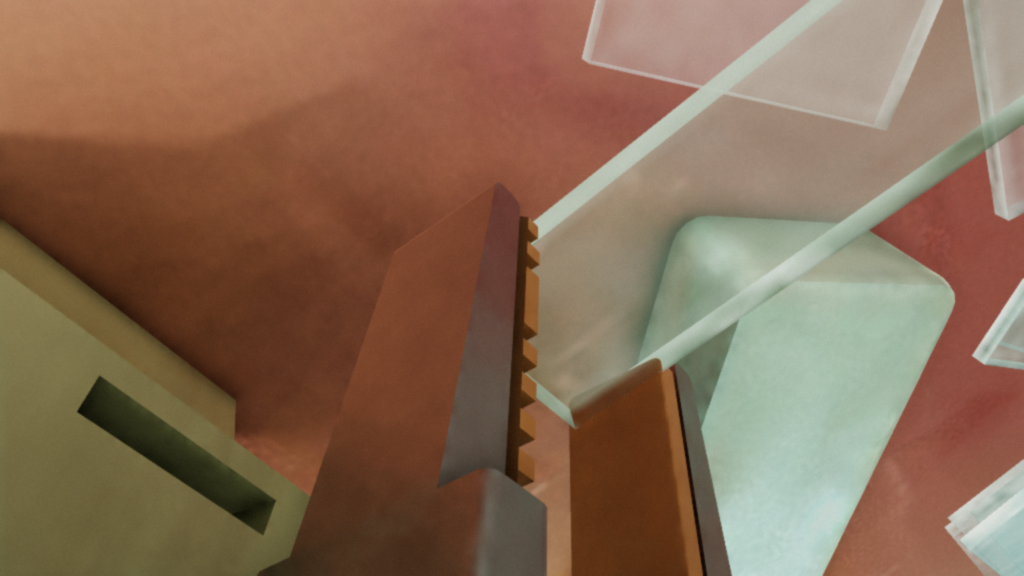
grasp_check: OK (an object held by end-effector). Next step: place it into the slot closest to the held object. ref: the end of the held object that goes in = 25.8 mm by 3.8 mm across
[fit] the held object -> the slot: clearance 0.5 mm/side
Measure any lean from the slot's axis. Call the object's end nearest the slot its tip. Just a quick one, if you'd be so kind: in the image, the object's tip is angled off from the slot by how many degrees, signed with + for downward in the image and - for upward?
+16.3°
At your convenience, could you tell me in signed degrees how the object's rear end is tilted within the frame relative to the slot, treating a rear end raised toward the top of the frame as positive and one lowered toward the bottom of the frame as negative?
+16.3°
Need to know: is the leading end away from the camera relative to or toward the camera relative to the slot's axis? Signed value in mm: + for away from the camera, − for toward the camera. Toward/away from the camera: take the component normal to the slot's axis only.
21.8
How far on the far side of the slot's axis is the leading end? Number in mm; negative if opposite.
21.8
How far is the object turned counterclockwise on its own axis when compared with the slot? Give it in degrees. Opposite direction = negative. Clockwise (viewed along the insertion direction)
0.7
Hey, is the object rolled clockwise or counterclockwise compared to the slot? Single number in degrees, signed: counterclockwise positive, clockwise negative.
0.7
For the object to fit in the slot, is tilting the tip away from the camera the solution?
Yes
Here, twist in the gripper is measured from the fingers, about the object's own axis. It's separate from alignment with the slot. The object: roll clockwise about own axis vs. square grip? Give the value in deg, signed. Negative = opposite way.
-1.0
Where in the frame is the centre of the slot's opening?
[186, 460]
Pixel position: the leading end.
[510, 368]
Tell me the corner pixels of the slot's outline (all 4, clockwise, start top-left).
[99, 375], [275, 500], [263, 535], [76, 411]
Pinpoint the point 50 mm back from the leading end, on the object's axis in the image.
[877, 95]
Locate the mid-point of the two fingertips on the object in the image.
[552, 322]
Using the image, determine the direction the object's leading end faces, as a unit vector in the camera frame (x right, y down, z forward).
[-0.76, 0.59, 0.28]
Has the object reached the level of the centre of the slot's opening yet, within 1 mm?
no
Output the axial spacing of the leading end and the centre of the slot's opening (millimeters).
31.7 mm
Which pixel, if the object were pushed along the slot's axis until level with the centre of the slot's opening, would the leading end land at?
[319, 434]
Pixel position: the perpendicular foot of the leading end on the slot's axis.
[403, 381]
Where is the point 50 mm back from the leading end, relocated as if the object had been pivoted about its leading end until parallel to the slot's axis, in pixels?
[958, 212]
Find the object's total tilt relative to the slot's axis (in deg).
17.7 deg
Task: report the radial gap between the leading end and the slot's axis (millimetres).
21.9 mm
